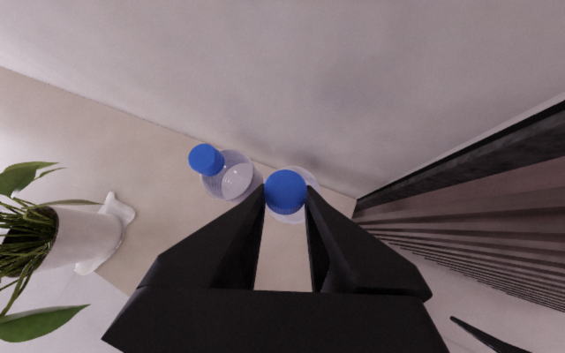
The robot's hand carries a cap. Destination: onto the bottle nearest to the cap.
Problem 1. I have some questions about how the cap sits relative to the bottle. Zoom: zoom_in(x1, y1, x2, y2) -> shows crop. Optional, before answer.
zoom_in(230, 150, 350, 270)
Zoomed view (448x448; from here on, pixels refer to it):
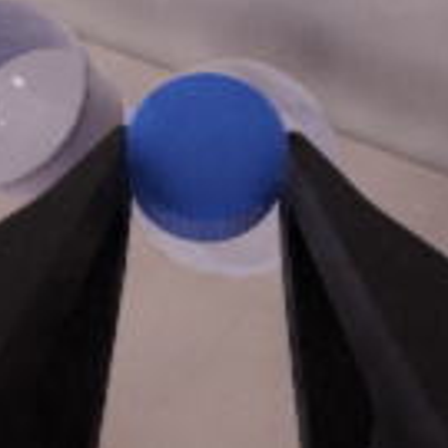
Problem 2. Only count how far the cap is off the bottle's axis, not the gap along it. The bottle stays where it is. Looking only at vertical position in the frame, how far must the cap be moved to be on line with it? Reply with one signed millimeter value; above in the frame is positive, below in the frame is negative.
+13.7 mm
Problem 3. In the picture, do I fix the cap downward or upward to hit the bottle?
Fix it upward in the picture.
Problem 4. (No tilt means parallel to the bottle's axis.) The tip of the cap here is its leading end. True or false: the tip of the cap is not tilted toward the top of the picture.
True
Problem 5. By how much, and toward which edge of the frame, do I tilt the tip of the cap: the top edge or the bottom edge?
12° toward the top edge
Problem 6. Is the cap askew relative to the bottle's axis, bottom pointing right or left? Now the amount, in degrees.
Left, 7°
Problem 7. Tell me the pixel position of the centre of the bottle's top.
(209, 121)
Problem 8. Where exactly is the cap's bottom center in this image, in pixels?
(205, 167)
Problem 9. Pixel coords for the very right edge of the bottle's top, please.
(267, 120)
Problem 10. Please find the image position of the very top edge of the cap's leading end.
(205, 99)
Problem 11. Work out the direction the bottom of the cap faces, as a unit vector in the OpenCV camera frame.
[0.00, 0.47, 0.88]
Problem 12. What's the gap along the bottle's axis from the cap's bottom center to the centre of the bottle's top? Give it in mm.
Unclear at this size: roughly 8 to 22 mm. A closer look would help.
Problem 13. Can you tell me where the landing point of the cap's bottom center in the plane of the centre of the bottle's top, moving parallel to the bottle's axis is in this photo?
(215, 181)
